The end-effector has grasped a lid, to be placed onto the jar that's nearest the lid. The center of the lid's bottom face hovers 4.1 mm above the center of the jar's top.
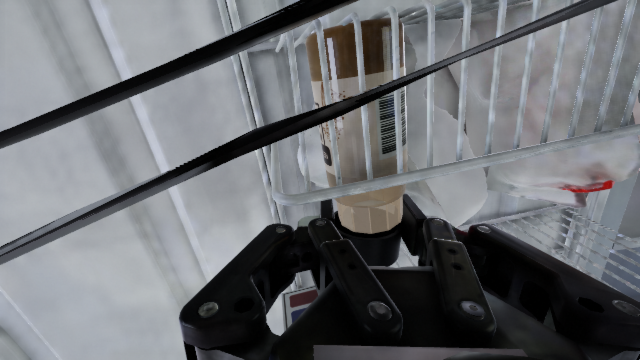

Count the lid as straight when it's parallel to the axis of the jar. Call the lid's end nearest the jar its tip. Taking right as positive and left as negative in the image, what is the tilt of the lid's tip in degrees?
7°
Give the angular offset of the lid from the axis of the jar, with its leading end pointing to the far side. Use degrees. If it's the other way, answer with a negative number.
6
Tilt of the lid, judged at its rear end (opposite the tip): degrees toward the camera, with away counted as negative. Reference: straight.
6°
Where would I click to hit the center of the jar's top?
(370, 215)
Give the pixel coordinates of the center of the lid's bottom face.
(365, 220)
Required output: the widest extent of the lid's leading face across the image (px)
73 px
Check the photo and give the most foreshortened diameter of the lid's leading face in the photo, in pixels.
34 px
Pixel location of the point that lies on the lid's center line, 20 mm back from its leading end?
(363, 248)
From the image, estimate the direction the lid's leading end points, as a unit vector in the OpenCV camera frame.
[0.00, -0.94, -0.33]
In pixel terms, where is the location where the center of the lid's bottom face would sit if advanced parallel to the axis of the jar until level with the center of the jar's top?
(364, 215)
